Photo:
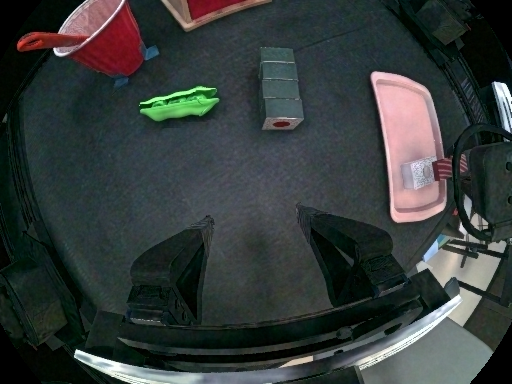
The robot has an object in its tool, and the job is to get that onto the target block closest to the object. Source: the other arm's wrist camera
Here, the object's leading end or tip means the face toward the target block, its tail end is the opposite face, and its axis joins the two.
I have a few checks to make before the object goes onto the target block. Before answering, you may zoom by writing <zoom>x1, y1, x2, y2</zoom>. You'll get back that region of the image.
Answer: <zoom>380, 130, 480, 230</zoom>
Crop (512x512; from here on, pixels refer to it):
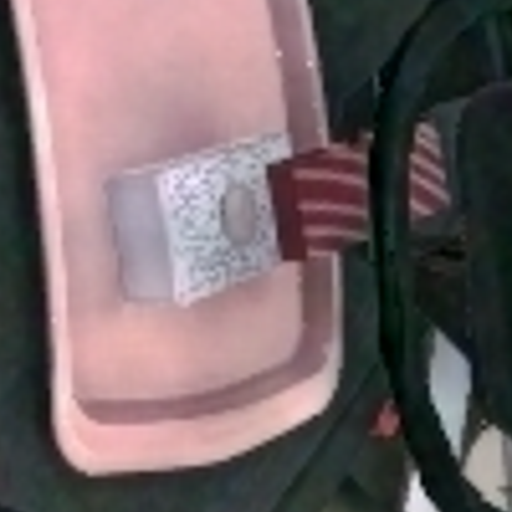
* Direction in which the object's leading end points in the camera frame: [0.05, -0.05, 1.00]
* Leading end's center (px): (349, 186)
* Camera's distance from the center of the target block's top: 32.0 cm
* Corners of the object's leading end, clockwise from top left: (261, 164), (407, 121), (420, 206), (277, 262)
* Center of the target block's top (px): (242, 214)
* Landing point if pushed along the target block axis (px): (266, 194)
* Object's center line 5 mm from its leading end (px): (362, 185)
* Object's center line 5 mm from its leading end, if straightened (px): (363, 185)
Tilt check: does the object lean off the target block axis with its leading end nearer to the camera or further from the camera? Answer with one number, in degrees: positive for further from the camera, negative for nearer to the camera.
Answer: 7
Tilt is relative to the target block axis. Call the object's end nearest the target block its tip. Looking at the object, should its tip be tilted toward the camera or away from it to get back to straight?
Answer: toward
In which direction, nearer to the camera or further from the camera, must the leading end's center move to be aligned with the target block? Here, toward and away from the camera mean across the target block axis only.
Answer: Nearer
